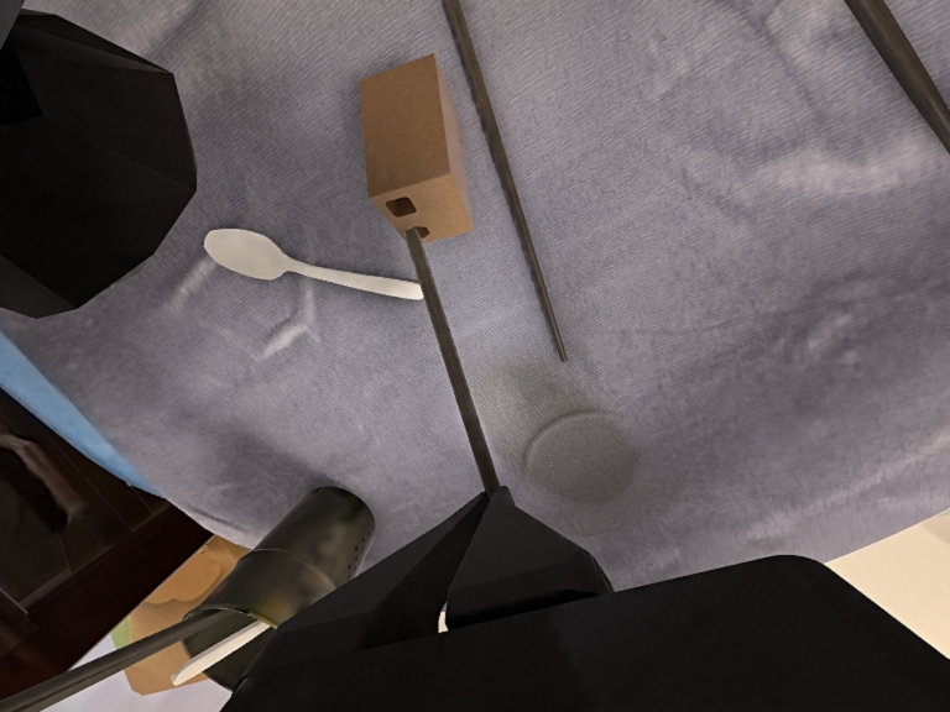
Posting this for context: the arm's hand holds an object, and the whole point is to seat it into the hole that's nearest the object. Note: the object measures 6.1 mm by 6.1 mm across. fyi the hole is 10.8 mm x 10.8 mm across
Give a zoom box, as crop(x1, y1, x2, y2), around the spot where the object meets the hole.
crop(360, 180, 490, 310)
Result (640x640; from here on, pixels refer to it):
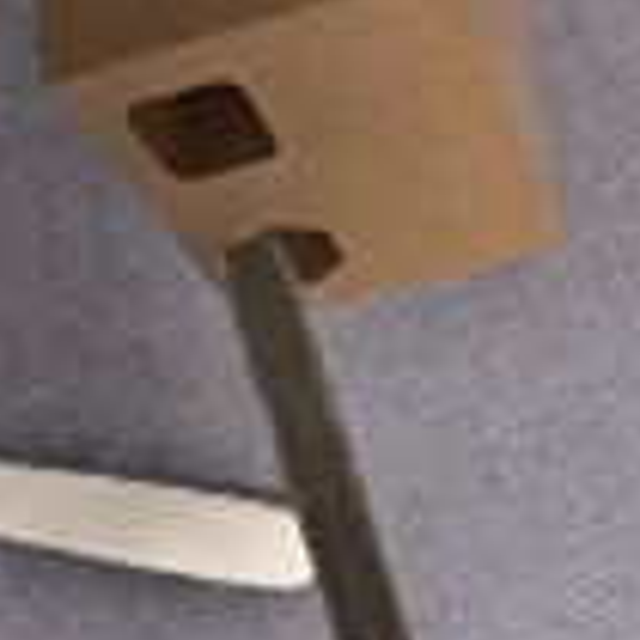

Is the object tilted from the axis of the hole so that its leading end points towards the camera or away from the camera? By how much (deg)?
2° away

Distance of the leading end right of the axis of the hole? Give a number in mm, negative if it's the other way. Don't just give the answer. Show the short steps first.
Leading end at (250, 249), hole at (204, 133)
Gap along the axis ≈ 9.0 mm
Pushed straight in, it lands at (240, 158)
Its miss has a component of 33.6 px right
Scale that way ≈ 11.55 px/mm
Offset = 33.6 / 11.55 = 2.9 mm
=> 2.9

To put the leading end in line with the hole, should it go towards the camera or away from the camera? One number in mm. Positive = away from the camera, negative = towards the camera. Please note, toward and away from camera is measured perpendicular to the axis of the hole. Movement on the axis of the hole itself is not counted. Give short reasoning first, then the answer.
Leading end at (250, 249), hole at (204, 133)
Gap along the axis ≈ 9.0 mm
Pushed straight in, it lands at (240, 158)
Its miss has a component of 26.4 px away from the camera
Scale that way ≈ 7.62 px/mm
Offset = 26.4 / 7.62 = 3.5 mm
=> -3.5

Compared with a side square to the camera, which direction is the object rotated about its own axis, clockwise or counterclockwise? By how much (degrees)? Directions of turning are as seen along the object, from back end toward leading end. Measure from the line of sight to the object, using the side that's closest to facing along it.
Can't tell exactly from this view: somewhere between 7° clockwise and 23° counterclockwise. A closer look or another angle would help.

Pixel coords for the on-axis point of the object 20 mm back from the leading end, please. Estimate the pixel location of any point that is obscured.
(313, 448)

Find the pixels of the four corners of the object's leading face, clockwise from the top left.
(211, 240), (272, 220), (287, 258), (229, 277)

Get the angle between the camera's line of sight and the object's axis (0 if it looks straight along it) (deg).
55

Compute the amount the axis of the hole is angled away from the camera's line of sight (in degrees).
53

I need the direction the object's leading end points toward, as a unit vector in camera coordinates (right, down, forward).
[-0.31, -0.93, 0.17]

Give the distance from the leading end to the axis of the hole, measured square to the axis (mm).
4.5
